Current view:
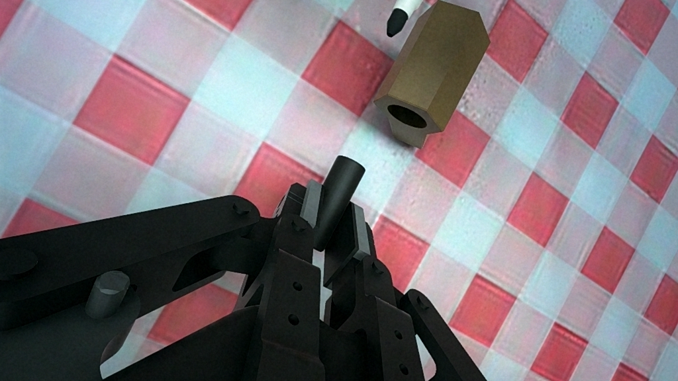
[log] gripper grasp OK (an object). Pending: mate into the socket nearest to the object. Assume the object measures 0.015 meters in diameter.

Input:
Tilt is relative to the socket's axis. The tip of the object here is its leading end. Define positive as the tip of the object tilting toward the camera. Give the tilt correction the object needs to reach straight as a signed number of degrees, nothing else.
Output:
7.3

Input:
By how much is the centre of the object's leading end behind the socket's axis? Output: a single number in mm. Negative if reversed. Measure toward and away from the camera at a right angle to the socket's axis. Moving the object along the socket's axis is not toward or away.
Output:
-0.9

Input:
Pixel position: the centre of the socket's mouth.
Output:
[406, 116]

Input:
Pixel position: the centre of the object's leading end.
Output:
[351, 163]

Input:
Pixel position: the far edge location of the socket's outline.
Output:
[402, 122]

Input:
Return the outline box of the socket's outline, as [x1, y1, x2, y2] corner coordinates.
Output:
[387, 104, 426, 128]

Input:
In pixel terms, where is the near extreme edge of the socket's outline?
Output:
[411, 110]

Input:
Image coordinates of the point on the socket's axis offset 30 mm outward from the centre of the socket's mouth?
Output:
[377, 172]

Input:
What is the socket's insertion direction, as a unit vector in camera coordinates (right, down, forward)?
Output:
[0.47, -0.88, 0.04]

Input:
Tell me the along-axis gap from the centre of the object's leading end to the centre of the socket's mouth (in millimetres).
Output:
32.0 mm

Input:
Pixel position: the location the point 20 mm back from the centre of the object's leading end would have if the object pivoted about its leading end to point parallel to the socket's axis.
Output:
[331, 201]

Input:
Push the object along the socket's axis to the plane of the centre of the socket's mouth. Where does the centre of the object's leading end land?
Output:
[383, 104]

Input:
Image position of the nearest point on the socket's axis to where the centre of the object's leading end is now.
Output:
[375, 176]
